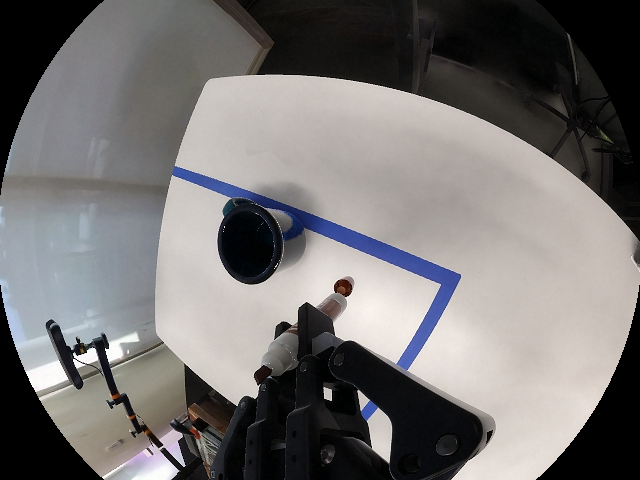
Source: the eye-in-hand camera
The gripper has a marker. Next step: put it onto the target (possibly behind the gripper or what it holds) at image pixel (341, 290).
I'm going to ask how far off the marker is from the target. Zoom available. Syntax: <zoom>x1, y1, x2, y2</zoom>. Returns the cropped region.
<zoom>290, 270, 390, 370</zoom>
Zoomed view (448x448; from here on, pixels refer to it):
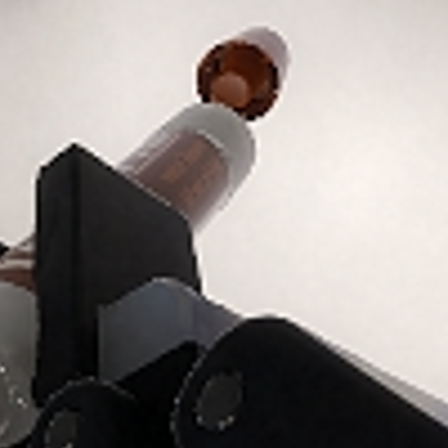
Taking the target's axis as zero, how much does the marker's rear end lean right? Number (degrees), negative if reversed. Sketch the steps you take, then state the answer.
Leading end at [210, 147]
50 mm back along its center line: [109, 249]
If it were straight, that would be at [120, 259]
The difference has a component of 11.1 px left
At about 6.75 px/mm, that's 11.1 / 6.75 = 1.6 mm
Its rear end leans asin(1.6 / 50) = 2° that way, so its leading end points right
=> -2
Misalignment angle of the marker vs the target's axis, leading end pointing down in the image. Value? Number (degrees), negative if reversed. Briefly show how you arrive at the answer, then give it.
Leading end at [210, 147]
50 mm back along its center line: [109, 249]
If it were straight, that would be at [120, 259]
The difference has a component of 8.3 px up in the image
At about 6.22 px/mm, that's 8.3 / 6.22 = 1.3 mm
Its rear end leans asin(1.3 / 50) = 1° that way, so its leading end points down in the image
=> 1
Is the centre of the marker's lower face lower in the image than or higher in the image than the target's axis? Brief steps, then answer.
Leading end at [210, 147], target at [231, 89]
Gap along the axis ≈ 25.4 mm
Pushed straight on, it lands at [240, 108]
Its miss has a component of 17.9 px down in the image
Scale that way ≈ 4.52 px/mm
Offset = 17.9 / 4.52 = 4.0 mm
=> lower
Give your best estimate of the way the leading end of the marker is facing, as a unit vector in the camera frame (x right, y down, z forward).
[0.35, -0.03, 0.93]
